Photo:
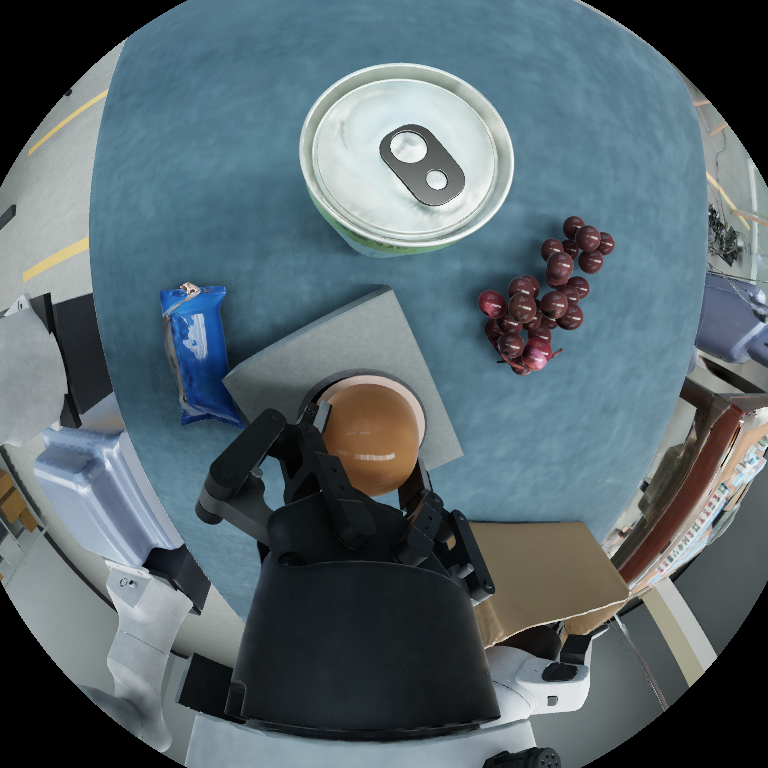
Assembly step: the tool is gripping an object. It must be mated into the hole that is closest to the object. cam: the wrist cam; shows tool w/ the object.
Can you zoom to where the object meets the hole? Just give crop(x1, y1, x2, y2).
crop(250, 300, 460, 510)
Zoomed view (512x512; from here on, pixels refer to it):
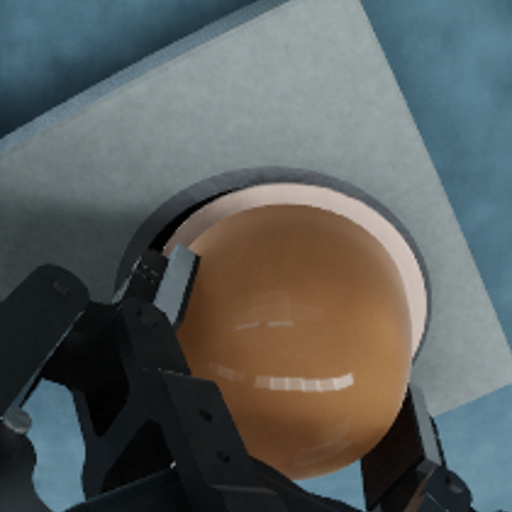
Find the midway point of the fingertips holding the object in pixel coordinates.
x=283, y=345
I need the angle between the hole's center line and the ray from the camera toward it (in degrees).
33 deg
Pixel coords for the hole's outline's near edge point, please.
x=270, y=184
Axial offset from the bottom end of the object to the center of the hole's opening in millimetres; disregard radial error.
4.2 mm
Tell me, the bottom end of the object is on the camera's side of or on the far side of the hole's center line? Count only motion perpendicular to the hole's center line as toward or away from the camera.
Camera's side
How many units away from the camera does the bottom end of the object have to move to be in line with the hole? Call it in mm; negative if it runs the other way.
4.0
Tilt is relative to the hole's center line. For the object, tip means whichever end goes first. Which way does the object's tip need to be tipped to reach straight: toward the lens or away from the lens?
Toward the lens, by 3°.
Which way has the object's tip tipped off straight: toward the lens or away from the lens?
Away from the lens, by 3°.
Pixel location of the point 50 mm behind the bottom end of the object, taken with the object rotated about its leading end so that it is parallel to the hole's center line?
x=291, y=426
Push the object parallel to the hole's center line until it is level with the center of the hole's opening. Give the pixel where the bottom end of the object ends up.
x=287, y=306
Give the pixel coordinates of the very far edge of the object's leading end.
x=288, y=422
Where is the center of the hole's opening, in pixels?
x=272, y=317
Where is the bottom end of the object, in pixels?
x=287, y=313
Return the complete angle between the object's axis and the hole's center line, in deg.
3 deg
